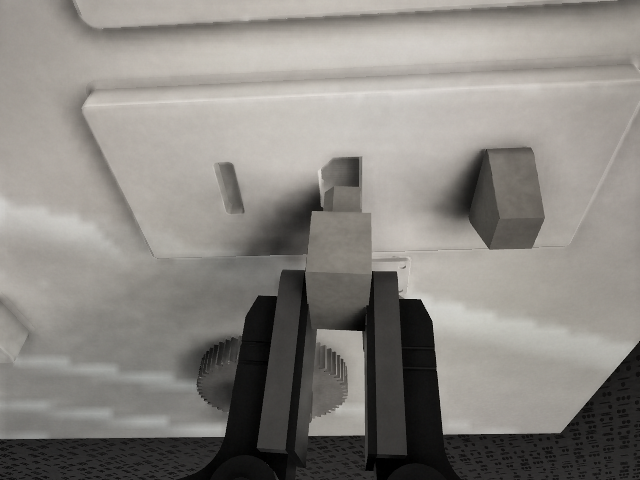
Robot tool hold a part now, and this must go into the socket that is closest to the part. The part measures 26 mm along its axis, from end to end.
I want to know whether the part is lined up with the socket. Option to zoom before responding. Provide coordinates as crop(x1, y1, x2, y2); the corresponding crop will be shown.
crop(220, 140, 450, 370)
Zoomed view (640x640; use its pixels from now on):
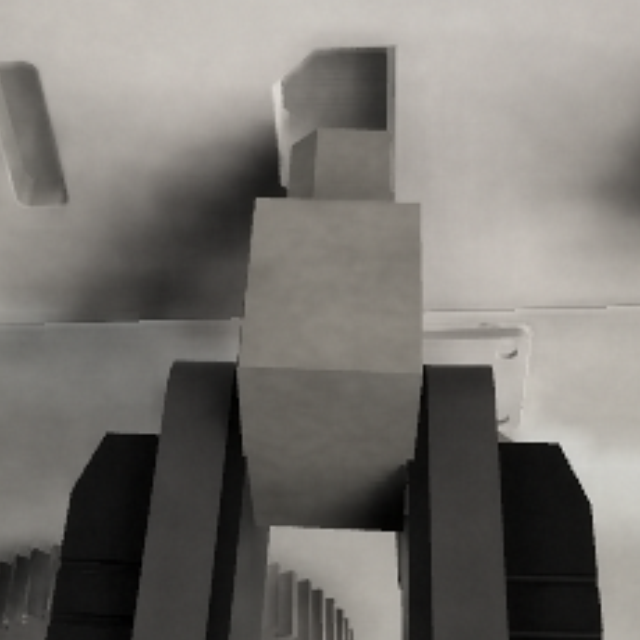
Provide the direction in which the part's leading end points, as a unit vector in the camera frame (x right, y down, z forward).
[0.06, -0.76, 0.65]
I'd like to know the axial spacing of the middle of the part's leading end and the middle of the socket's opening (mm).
5.8 mm
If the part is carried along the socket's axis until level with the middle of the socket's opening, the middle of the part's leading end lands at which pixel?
(338, 154)
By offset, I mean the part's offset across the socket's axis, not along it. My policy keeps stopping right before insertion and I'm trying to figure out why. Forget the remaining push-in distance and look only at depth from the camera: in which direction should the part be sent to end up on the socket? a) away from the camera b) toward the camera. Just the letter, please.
b
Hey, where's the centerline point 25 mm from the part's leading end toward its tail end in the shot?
(328, 446)
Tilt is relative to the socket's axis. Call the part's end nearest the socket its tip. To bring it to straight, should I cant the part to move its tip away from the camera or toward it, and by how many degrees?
Tip away from the camera, 2°
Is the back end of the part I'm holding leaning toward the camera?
No.
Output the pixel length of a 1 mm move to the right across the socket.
11.5
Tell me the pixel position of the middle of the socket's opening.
(335, 135)
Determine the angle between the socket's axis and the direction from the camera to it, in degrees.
41 degrees
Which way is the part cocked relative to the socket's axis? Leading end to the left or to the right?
right
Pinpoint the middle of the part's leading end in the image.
(340, 200)
